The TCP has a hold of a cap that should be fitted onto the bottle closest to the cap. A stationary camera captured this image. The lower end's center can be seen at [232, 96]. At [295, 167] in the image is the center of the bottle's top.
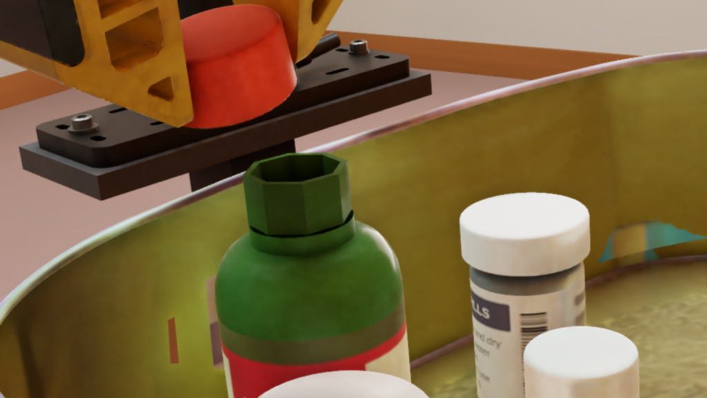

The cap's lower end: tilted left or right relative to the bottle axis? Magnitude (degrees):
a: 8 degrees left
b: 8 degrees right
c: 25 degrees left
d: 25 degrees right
b
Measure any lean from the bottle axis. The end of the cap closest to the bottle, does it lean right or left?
It leans right.
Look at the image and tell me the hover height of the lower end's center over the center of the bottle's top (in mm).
16.7
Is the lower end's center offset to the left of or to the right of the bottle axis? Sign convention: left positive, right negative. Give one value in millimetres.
+11.2
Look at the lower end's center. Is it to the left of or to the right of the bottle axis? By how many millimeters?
11.2 mm left
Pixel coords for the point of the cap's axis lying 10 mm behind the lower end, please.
[219, 52]
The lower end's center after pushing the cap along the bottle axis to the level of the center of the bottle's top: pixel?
[242, 174]
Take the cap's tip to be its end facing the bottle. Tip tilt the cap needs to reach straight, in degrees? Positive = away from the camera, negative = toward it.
-11°
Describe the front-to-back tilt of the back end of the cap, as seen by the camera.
Leaning toward the camera
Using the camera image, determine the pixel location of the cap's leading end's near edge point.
[236, 125]
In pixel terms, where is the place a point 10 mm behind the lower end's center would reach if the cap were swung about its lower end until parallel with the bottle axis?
[226, 48]
